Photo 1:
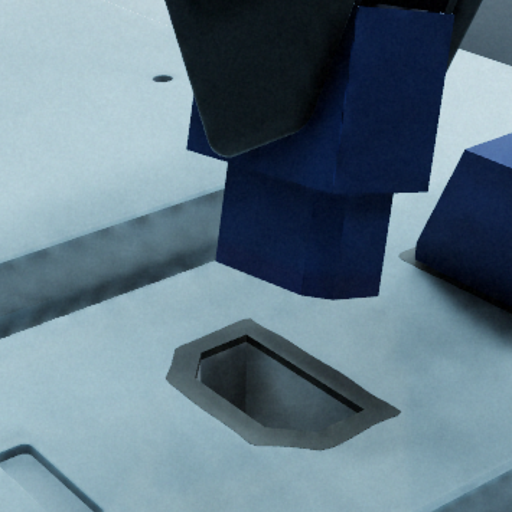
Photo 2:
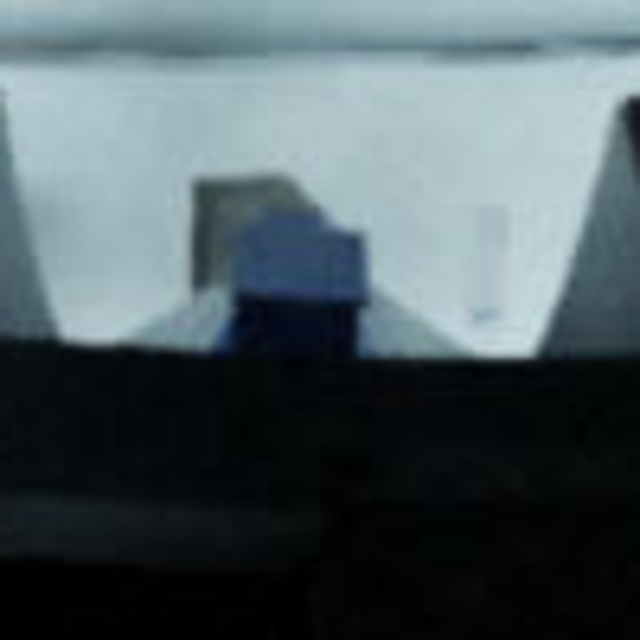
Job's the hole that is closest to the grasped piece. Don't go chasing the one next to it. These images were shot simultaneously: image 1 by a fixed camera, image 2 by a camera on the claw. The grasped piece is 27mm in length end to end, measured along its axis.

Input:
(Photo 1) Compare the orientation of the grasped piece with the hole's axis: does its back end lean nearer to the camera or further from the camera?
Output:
Further
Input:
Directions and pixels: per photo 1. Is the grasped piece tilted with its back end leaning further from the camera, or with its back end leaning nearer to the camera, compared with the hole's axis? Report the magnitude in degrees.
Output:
15.5° further
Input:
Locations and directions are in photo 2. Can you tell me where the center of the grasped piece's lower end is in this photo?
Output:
(298, 282)
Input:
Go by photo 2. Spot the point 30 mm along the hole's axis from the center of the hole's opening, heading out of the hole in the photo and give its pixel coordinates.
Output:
(331, 361)
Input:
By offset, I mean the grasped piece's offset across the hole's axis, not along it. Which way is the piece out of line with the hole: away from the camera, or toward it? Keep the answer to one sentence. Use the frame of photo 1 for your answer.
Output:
It is out of line toward the camera.
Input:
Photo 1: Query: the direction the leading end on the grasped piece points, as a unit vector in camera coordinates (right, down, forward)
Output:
[-0.11, 0.98, 0.19]
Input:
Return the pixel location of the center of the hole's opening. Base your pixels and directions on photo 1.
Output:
(266, 385)
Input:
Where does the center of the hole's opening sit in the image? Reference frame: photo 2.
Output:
(258, 276)
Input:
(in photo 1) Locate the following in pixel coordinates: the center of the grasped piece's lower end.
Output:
(287, 276)
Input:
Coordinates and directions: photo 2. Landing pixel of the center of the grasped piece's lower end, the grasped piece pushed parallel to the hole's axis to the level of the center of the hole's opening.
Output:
(265, 246)
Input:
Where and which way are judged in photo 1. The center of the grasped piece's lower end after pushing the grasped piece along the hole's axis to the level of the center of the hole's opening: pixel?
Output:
(284, 403)
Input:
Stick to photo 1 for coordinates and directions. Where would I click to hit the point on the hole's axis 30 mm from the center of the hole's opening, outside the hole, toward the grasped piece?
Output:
(271, 116)
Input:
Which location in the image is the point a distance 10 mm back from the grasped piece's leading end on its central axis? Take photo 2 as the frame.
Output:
(296, 322)
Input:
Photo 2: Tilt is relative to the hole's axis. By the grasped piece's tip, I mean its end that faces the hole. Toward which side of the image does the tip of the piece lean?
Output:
Right
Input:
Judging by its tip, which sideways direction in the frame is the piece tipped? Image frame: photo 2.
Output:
Right
